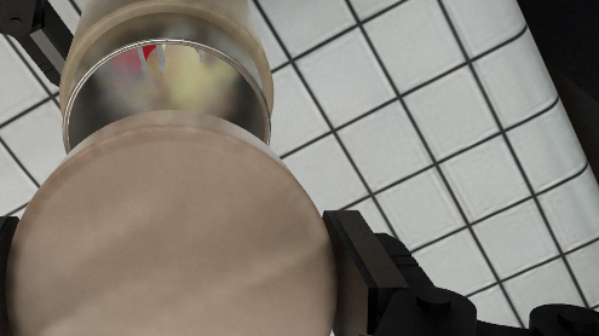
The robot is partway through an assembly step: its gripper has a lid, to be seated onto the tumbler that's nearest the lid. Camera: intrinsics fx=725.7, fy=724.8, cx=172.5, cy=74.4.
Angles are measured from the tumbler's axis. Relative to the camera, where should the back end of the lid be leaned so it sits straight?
Away from the camera
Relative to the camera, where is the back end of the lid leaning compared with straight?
Toward the camera
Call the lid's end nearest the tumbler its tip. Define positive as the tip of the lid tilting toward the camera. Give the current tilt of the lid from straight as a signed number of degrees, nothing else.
-20
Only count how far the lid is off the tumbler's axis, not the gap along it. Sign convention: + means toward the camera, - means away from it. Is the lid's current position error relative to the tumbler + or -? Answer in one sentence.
The error is -.
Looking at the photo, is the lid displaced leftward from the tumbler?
No
